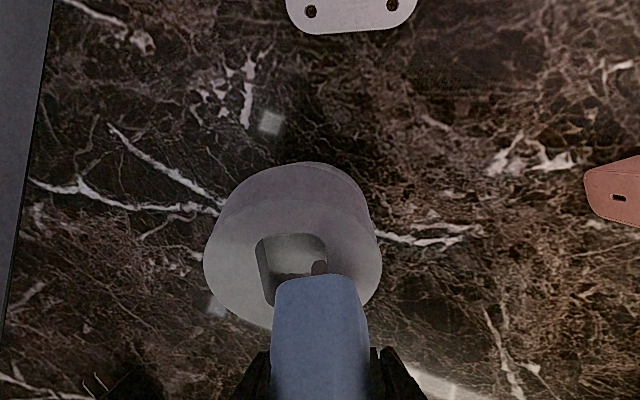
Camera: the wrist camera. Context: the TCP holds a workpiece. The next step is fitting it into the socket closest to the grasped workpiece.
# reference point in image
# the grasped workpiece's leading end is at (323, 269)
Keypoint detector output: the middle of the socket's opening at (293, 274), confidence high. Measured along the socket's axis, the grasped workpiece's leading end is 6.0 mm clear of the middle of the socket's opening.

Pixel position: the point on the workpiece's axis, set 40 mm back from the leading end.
(326, 380)
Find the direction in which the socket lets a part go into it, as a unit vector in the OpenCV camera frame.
[-0.03, -0.51, 0.86]
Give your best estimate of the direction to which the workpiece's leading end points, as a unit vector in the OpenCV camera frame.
[-0.01, -0.68, 0.73]
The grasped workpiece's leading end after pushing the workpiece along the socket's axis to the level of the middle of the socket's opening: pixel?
(322, 259)
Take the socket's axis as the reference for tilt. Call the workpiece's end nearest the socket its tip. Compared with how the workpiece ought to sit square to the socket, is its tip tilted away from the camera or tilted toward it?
Toward it
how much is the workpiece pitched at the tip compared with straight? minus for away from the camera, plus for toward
+12°
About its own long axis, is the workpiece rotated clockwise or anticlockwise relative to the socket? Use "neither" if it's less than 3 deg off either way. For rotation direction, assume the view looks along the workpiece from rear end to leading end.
anticlockwise
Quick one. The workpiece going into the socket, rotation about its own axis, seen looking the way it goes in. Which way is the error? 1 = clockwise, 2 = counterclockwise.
2
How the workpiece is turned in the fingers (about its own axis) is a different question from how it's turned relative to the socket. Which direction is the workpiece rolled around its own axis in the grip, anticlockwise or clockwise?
anticlockwise
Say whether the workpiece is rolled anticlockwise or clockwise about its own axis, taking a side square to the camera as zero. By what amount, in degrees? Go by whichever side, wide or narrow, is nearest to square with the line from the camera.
anticlockwise, 13 deg
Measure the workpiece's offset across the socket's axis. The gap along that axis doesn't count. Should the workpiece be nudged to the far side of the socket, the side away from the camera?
Yes
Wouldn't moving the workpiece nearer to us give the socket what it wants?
No
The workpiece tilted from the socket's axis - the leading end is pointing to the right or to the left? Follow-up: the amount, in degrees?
0 deg
